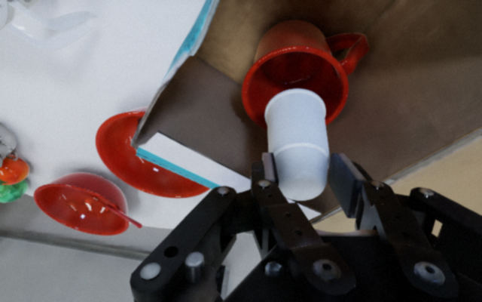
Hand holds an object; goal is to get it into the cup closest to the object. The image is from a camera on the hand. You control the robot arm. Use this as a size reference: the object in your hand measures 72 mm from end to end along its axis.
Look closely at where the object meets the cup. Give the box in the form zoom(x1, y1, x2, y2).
zoom(150, 0, 440, 290)
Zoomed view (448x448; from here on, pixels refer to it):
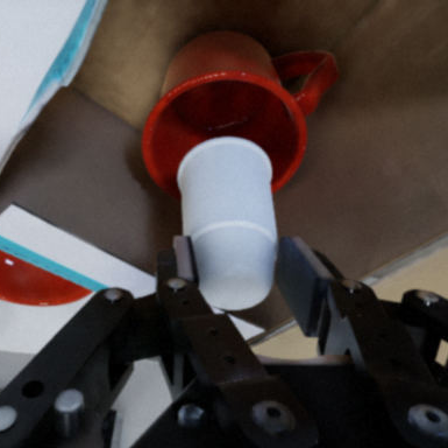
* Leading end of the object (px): [223, 174]
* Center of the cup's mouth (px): [221, 150]
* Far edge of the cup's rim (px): [224, 206]
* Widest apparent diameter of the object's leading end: 94 px
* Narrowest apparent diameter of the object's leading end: 72 px
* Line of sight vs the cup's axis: 34 degrees
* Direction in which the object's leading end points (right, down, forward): [0.08, -0.73, 0.68]
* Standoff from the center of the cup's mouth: 30.9 mm
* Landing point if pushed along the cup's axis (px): [221, 139]

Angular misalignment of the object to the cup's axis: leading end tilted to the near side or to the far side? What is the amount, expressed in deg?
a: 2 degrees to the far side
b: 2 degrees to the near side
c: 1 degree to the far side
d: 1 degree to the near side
b

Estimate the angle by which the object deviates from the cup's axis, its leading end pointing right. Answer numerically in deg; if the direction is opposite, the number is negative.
-1

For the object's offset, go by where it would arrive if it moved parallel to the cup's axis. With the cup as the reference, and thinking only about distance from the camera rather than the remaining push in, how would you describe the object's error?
Closer to the camera than the target

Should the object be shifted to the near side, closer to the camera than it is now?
No
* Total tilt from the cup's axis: 2 degrees
